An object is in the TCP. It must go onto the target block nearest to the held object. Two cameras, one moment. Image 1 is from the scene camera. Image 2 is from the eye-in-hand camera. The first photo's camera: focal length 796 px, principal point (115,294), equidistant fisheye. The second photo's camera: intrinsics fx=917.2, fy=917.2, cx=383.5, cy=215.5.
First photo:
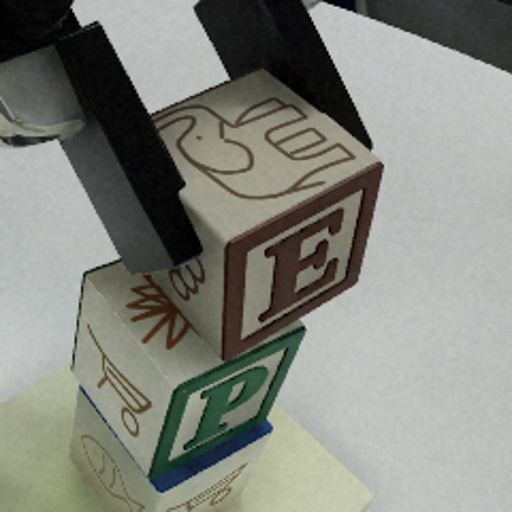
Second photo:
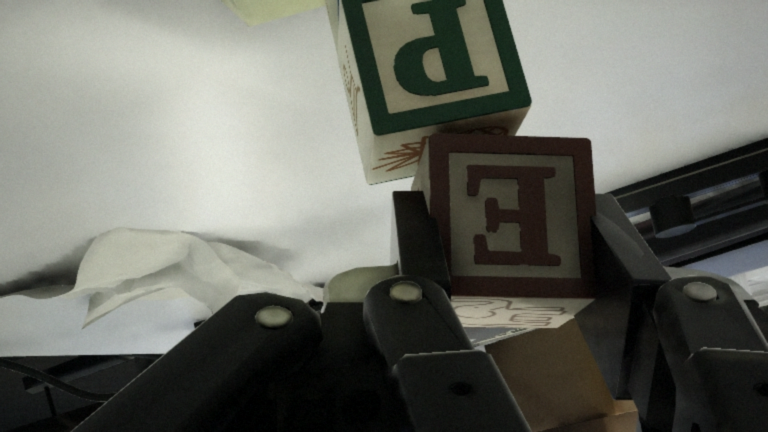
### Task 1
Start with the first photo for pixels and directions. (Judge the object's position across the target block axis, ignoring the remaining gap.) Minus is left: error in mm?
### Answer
6.3 mm
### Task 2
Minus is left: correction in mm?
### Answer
-6.3 mm
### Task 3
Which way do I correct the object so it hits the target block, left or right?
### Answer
left
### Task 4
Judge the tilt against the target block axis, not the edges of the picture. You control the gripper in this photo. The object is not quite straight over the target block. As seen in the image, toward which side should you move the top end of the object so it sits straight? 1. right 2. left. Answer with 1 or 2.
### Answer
1
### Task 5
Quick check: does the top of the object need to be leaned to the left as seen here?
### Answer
No.
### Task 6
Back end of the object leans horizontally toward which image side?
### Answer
Left
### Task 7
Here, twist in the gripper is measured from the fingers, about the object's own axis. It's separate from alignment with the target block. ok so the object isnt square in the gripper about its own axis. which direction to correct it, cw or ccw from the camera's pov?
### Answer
ccw
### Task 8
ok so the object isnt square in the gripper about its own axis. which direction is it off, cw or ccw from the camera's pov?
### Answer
cw
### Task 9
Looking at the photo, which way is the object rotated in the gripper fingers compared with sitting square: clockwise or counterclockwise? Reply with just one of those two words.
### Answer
clockwise
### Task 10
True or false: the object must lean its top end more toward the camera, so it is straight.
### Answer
False
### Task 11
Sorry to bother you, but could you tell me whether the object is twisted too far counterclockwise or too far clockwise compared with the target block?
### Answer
Clockwise
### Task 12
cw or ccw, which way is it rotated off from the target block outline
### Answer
cw
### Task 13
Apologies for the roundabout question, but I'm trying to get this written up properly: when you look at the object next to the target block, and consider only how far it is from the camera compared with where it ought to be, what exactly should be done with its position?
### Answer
Move it closer to the camera
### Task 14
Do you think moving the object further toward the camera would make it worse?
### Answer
No
